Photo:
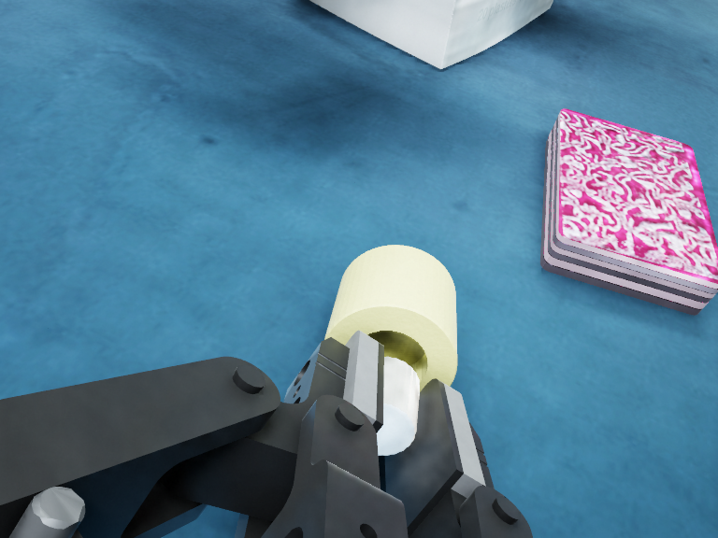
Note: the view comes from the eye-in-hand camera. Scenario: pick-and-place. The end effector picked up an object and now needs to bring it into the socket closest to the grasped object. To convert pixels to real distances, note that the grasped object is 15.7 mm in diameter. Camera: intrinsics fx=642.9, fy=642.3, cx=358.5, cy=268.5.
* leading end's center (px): (386,382)
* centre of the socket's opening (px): (388,362)
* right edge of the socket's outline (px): (427,368)
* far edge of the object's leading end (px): (383,407)
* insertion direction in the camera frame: [0.12, -0.48, 0.87]
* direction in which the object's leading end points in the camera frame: [0.13, -0.48, 0.87]
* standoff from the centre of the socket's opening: 4 mm
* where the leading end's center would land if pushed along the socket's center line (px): (388,371)
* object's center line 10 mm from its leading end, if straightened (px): (383,410)
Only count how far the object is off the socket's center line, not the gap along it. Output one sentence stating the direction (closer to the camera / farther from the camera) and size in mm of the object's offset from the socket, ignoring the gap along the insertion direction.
The object is 3 mm farther from the camera.
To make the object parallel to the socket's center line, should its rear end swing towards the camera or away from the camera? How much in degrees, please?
0 degrees
